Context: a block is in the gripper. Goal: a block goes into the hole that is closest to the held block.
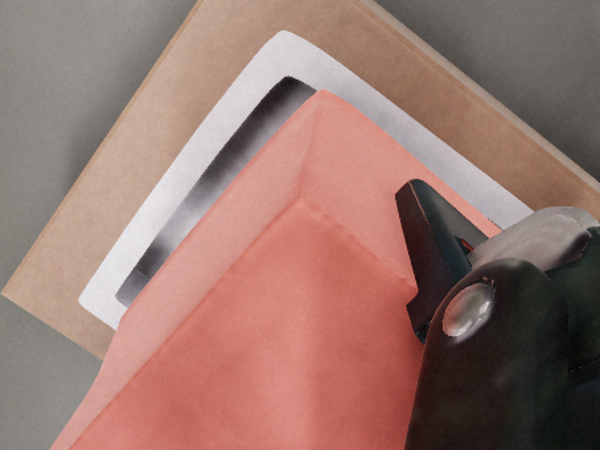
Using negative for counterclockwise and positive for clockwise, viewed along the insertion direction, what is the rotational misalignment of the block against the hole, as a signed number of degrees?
+3°

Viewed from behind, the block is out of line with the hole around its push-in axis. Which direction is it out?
Clockwise

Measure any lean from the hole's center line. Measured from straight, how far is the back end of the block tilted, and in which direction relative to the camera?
5°, toward the camera

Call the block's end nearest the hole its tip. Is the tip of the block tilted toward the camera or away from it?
away

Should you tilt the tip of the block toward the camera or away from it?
toward

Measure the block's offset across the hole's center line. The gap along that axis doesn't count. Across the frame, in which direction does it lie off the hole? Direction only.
right

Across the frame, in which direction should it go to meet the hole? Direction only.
left
